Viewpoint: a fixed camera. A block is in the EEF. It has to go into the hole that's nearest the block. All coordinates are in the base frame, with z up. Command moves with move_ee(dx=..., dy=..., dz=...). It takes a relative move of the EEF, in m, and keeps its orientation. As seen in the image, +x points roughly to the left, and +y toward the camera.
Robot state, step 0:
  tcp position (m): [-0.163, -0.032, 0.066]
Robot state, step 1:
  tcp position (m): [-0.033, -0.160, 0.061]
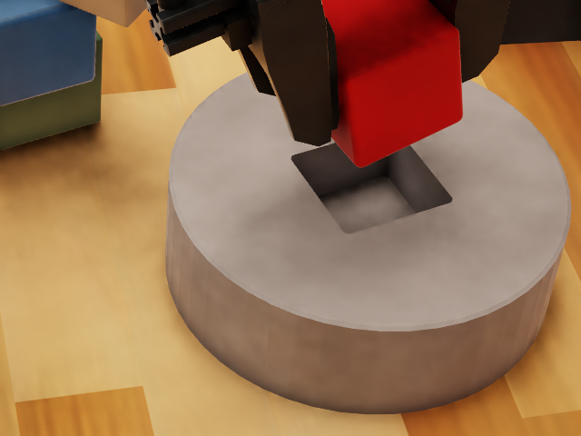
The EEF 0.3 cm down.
move_ee(dx=0.000, dy=0.000, dz=-0.003)
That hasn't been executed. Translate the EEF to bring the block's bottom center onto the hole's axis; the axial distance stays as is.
move_ee(dx=0.000, dy=0.000, dz=0.000)
